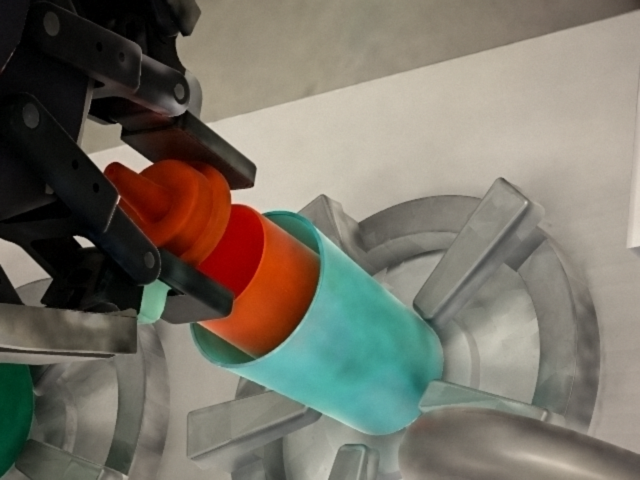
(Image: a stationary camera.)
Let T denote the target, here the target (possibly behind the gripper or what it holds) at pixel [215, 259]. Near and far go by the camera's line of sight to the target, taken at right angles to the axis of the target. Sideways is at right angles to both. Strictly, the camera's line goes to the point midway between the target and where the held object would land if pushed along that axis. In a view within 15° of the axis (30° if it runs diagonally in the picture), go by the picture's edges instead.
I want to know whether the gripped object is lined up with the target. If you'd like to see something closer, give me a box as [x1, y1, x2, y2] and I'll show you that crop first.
[80, 130, 350, 400]
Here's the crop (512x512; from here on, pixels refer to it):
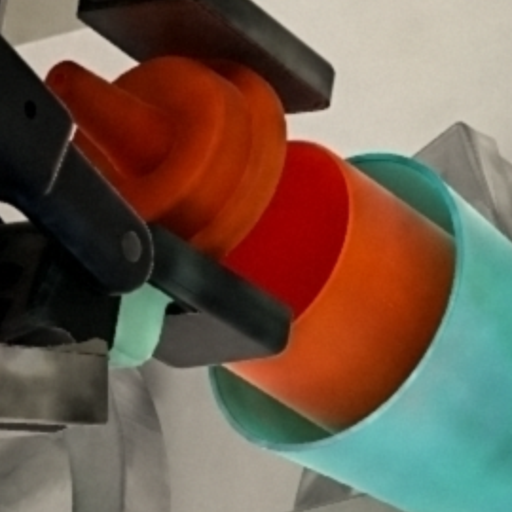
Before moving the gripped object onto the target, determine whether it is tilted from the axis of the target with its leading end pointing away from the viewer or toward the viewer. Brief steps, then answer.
If it were straight, the gripped object would be seen about 51° from end-on
It's seen about 47° from end-on
Its rear end leans 51 - 47 = 4° toward the viewer, so its leading end points away from the viewer
Answer: Away
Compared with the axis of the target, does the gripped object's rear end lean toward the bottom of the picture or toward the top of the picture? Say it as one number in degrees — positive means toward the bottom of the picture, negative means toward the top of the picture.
-4
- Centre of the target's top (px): (257, 245)
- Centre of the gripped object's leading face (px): (186, 175)
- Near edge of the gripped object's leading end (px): (258, 222)
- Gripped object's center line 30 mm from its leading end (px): (59, 78)
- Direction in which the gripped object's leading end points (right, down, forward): [0.53, 0.44, 0.72]
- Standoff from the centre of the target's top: 17.7 mm
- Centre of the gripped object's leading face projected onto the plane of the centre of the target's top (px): (264, 225)
